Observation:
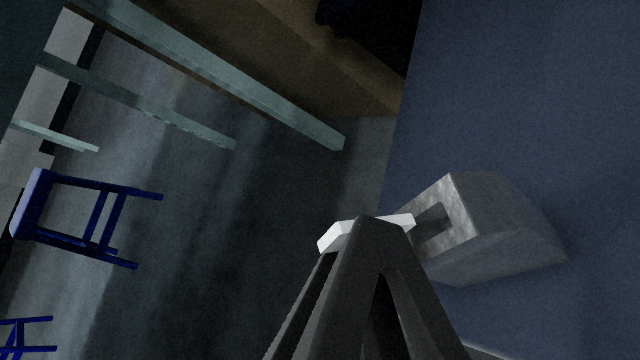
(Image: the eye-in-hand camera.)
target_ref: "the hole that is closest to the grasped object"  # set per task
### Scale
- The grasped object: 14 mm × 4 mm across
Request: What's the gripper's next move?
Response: Turn the grasped object 4 degrees clockwise, as seen from its rear end. Shift the grasped object 1.8 mm toward the viewer. Then guide it straight in.

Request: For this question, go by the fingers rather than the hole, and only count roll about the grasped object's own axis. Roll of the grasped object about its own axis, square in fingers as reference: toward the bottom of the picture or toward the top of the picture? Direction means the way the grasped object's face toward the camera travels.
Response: up
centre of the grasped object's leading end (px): (402, 227)
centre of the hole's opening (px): (427, 224)
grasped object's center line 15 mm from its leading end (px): (364, 233)
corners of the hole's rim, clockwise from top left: (405, 223), (441, 199), (452, 226), (414, 247)
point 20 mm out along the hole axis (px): (378, 230)
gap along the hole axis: 9.1 mm
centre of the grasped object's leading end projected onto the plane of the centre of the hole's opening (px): (423, 225)
